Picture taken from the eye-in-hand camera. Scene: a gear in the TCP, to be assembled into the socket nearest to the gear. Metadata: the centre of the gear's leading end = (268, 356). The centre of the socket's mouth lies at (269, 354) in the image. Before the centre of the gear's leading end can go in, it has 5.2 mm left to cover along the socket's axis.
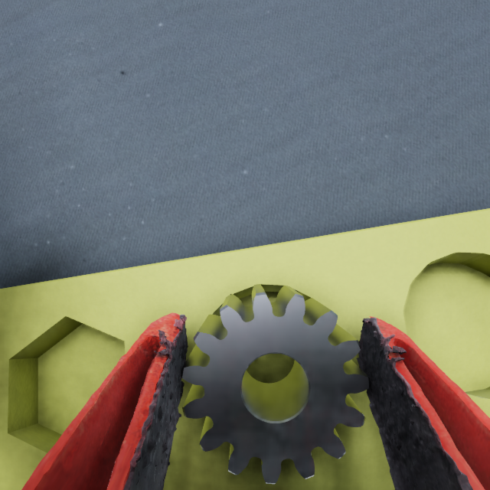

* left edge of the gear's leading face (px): (195, 357)
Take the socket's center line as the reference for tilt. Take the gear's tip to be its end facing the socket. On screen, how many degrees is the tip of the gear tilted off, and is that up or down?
14°, up
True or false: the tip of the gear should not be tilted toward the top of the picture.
True
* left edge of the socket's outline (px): (199, 354)
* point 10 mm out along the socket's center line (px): (269, 354)
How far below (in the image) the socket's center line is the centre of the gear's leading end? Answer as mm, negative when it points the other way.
1
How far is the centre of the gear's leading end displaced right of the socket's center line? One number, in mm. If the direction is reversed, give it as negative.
0
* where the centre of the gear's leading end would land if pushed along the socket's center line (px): (268, 356)
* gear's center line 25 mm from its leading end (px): (275, 386)
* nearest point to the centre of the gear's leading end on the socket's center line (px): (269, 354)
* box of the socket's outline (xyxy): [200, 284, 341, 430]
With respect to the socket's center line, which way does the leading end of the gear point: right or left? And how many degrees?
left, 3°
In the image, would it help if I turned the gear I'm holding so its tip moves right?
Yes
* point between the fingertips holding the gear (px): (271, 346)
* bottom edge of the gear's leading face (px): (268, 430)
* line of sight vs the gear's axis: 15°
